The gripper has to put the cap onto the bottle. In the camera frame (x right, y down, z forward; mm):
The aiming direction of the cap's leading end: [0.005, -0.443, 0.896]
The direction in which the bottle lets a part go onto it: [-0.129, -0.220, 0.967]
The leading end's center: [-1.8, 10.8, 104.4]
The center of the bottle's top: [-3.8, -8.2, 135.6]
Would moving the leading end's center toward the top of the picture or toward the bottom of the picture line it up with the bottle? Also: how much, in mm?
up, 12 mm

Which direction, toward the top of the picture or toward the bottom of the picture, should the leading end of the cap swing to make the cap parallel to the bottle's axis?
down

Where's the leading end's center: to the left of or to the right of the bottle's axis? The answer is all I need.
left

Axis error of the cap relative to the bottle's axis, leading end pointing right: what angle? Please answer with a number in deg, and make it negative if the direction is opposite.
7
